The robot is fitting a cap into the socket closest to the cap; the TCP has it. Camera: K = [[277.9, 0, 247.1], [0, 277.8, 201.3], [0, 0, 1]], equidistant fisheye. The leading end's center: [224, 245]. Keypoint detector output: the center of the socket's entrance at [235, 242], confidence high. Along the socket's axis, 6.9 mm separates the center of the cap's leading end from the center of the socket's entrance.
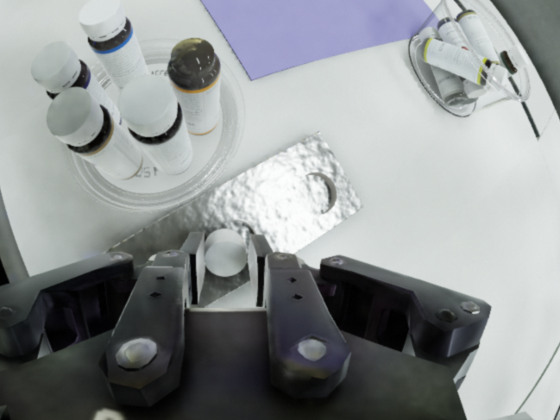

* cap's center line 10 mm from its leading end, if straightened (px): [224, 246]
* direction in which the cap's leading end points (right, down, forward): [-0.14, -0.36, 0.92]
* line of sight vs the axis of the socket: 4 degrees
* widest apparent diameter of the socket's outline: 46 px
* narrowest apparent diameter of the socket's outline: 46 px
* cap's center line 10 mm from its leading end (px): [225, 255]
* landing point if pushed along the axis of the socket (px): [223, 245]
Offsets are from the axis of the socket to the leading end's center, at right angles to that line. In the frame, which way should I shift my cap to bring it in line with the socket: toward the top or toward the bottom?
top
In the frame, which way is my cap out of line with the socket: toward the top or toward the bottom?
bottom
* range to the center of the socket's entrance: 15.5 cm
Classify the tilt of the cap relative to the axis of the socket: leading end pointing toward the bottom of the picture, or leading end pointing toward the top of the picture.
up
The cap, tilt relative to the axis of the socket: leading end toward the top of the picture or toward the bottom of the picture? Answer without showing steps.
up
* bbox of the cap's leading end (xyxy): [204, 228, 243, 261]
